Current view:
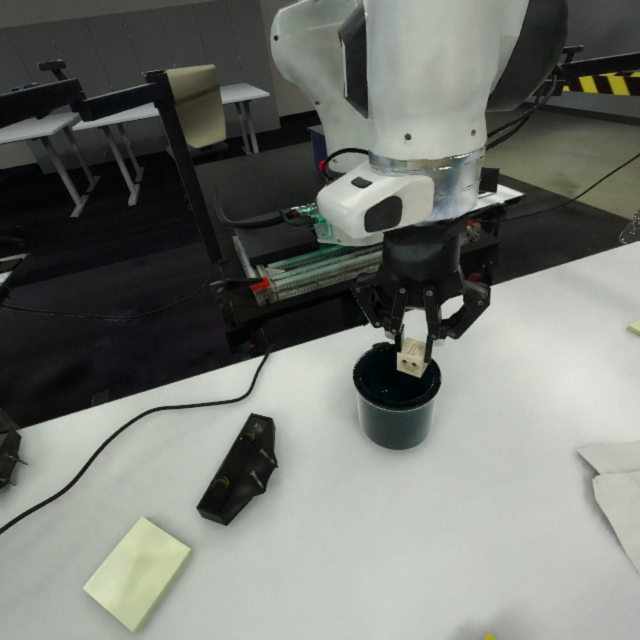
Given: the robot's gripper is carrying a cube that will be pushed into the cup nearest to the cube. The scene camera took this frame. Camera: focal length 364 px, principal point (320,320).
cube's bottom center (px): (413,365)
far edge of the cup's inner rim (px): (397,348)
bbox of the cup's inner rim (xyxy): [360, 348, 433, 401]
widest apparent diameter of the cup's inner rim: 73 px
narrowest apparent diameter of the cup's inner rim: 53 px
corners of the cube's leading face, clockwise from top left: (406,354), (429,361), (420,378), (396,369)
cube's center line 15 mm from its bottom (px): (413,357)
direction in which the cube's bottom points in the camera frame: [0.13, 0.77, 0.62]
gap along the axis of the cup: 0.6 mm
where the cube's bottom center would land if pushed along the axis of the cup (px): (413,366)
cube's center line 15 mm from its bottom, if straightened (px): (413,356)

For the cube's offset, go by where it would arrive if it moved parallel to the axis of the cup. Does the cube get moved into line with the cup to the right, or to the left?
left

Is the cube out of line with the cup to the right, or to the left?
right

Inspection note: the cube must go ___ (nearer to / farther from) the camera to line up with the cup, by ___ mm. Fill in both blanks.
Nearer to, 12.5 mm

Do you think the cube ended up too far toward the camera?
No

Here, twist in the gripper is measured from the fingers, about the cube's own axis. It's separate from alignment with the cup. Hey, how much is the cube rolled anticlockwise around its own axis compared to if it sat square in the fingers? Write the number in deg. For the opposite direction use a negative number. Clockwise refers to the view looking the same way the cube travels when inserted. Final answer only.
-13

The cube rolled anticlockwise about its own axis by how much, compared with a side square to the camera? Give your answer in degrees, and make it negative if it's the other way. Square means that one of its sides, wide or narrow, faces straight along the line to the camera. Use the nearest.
-20

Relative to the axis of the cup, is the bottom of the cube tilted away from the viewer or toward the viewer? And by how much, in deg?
1 deg away
